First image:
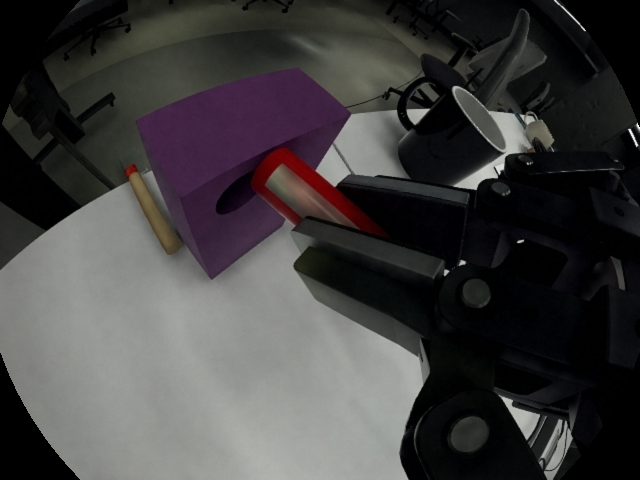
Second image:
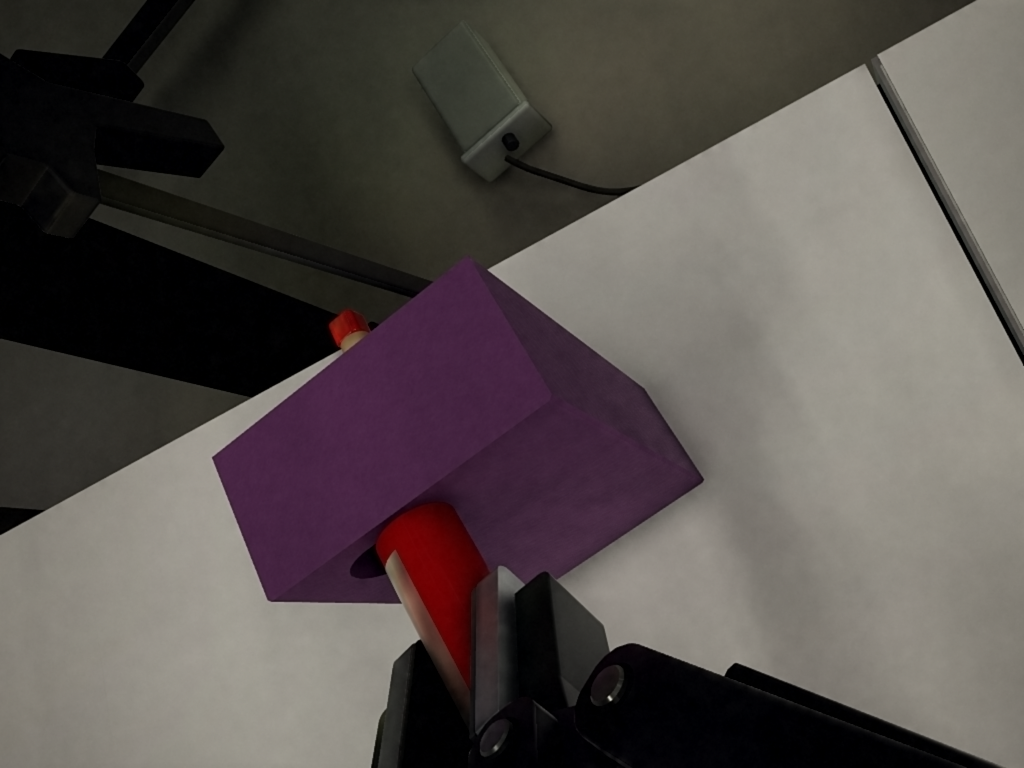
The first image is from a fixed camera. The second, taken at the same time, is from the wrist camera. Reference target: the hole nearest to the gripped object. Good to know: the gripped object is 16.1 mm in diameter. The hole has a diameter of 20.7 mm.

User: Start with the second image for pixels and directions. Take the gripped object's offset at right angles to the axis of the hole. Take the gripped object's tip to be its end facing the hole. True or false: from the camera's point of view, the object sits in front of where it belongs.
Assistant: True

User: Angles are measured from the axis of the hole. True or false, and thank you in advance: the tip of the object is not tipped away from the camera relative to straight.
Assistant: False

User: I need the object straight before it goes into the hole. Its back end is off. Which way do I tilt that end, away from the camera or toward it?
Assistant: Away from the camera.
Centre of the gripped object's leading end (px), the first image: (270, 169)
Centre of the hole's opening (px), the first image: (242, 192)
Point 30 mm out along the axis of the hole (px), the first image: (303, 265)
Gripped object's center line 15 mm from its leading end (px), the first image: (306, 199)
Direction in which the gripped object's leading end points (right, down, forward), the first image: [-0.75, -0.66, 0.06]
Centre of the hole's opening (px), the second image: (400, 550)
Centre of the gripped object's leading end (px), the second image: (415, 529)
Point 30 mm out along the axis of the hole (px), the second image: (467, 693)
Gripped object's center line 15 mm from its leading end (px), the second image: (451, 596)
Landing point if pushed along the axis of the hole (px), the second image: (412, 523)
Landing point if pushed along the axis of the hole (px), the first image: (267, 166)

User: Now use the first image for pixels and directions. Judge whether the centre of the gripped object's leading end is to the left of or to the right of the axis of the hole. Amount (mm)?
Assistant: 11.3 mm right
